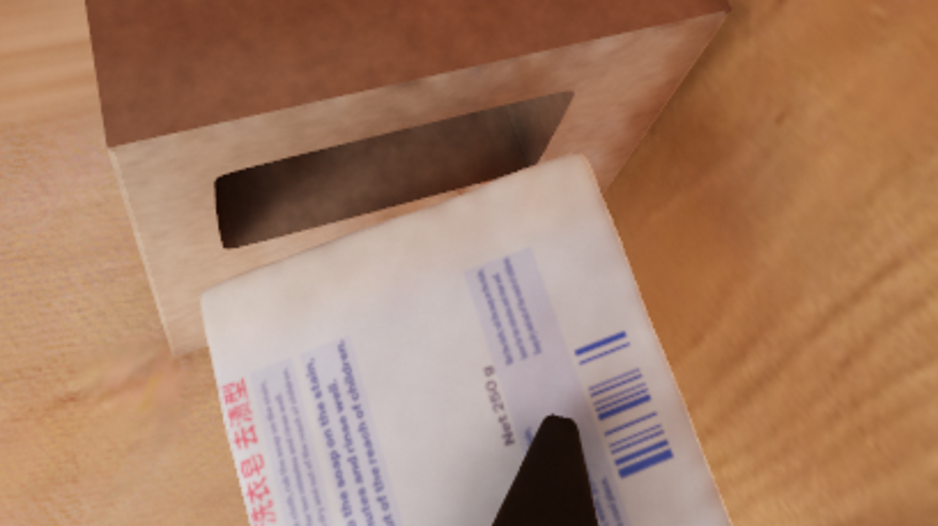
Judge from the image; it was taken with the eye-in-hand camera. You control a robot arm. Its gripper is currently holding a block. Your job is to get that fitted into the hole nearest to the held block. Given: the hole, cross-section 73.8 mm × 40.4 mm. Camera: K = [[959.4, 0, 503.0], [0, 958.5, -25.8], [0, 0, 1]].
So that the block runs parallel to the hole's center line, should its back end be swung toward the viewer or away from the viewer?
toward

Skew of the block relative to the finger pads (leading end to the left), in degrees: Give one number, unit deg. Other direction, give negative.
+33

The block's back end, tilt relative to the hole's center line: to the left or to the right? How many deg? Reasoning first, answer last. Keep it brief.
Leading end at [402, 227]
30 mm back along its center line: [454, 388]
If it were straight, that would be at [451, 386]
The difference has a component of 2.0 px to the right
At about 5.75 px/mm, that's 2.0 / 5.75 = 0.3 mm
Its back end leans asin(0.3 / 30) = 1° that way, so its leading end points to the left
So: right, 1°

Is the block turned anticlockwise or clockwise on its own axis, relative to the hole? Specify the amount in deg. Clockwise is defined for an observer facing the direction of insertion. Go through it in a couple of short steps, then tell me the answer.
Across its leading end, its midline runs from [225, 294] to [572, 163]
Matched to the hole, that would run from [216, 287] to [563, 175]
So it's rolled about 16° anticlockwise
So: anticlockwise, 16°

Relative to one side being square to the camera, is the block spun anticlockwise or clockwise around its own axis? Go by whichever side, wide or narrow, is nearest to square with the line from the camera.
anticlockwise

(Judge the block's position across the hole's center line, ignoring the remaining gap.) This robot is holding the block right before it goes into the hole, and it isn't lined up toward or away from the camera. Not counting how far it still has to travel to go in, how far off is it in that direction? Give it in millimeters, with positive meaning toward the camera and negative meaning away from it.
+11.9 mm

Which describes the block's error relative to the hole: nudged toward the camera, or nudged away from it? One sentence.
It's nudged toward the camera.

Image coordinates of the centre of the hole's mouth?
[397, 171]

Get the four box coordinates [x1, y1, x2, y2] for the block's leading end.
[193, 142, 576, 301]

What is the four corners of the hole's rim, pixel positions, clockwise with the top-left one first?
[211, 175], [579, 86], [536, 168], [221, 253]

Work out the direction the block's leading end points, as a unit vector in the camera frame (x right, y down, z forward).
[-0.35, -0.86, 0.37]

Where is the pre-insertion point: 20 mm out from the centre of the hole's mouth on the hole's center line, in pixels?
[425, 261]

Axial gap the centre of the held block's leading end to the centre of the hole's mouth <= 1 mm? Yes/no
no

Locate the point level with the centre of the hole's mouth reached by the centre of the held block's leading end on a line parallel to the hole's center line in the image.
[379, 154]
